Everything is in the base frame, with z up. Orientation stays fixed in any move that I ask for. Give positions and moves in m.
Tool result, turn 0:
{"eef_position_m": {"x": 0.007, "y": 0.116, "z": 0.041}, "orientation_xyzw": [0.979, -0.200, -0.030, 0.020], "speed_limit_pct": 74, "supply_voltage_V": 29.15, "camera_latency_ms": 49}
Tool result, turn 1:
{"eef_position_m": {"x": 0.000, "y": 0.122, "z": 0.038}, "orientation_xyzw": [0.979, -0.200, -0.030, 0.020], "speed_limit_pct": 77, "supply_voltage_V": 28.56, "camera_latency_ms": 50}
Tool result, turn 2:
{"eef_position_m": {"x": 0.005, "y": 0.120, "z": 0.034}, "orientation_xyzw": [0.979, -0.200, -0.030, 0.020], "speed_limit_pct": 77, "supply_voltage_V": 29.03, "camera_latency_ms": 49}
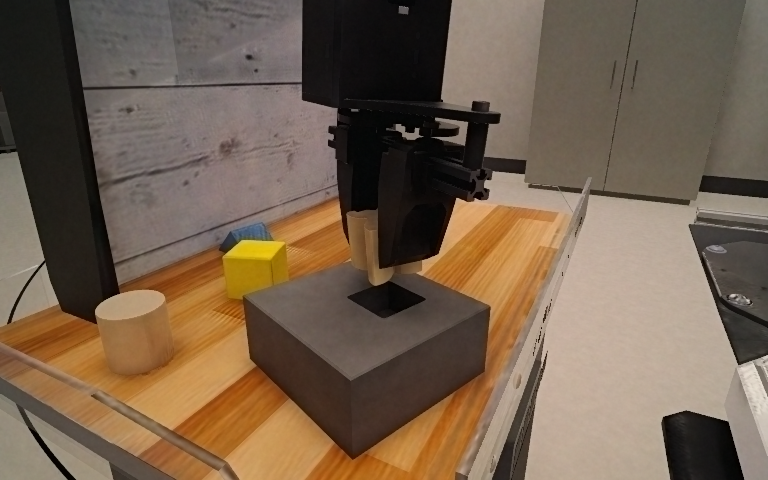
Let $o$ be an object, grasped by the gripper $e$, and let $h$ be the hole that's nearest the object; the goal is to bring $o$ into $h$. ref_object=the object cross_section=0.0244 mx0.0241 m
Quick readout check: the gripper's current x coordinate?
0.005
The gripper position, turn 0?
{"x": 0.007, "y": 0.116, "z": 0.041}
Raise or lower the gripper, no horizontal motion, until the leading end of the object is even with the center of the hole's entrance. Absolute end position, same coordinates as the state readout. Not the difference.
{"x": 0.005, "y": 0.120, "z": 0.020}
